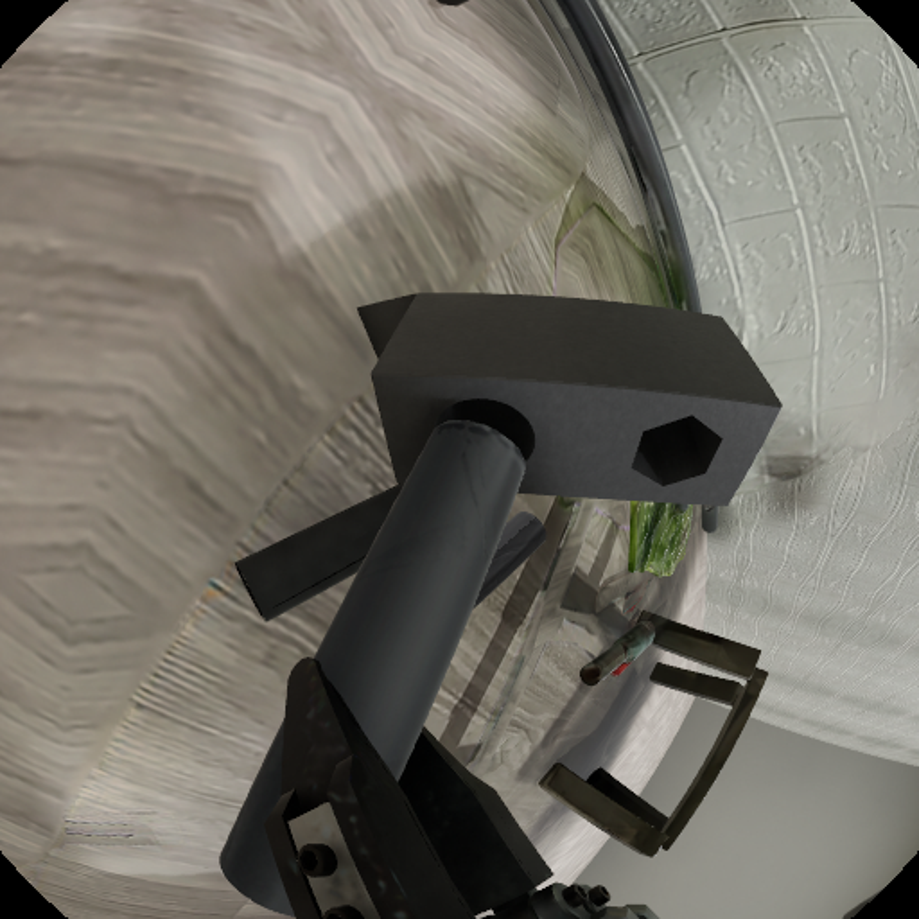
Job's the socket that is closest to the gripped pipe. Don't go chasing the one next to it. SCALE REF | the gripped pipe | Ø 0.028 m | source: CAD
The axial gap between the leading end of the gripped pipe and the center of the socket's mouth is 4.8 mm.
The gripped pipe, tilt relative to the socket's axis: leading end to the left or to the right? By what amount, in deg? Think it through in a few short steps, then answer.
Leading end at [477, 454]
50 mm back along its center line: [401, 620]
If it were straight, that would be at [447, 623]
The difference has a component of 48.1 px to the left
At about 4.58 px/mm, that's 48.1 / 4.58 = 10.5 mm
Its back end leans asin(10.5 / 50) = 12° that way, so its leading end points to the right
So: right, 12°
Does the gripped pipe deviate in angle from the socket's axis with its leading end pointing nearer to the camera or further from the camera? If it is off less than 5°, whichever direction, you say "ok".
nearer
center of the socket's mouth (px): [483, 439]
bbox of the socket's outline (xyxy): [433, 398, 535, 474]
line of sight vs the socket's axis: 43°
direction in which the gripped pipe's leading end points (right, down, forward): [0.37, -0.77, 0.53]
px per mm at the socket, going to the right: 3.5
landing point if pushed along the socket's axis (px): [479, 442]
